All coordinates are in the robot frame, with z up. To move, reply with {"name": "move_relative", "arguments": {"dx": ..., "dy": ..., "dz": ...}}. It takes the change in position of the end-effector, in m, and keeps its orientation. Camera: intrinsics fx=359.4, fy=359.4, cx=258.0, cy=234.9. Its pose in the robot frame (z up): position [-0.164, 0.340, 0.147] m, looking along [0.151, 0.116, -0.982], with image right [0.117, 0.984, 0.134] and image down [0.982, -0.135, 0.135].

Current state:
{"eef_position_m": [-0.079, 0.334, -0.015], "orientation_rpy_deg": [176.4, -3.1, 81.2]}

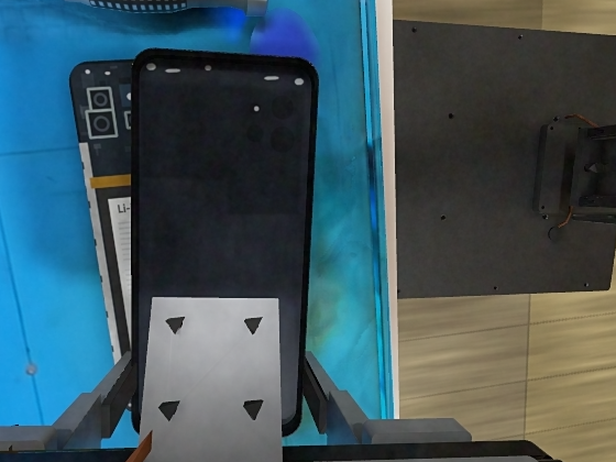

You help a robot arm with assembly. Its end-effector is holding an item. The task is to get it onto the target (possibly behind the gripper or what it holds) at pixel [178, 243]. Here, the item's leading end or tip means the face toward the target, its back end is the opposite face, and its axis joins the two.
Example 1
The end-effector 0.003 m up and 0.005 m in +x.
{"name": "move_relative", "arguments": {"dx": 0.005, "dy": 0.000, "dz": 0.003}}
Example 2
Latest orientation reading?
[176.4, -3.1, 81.2]
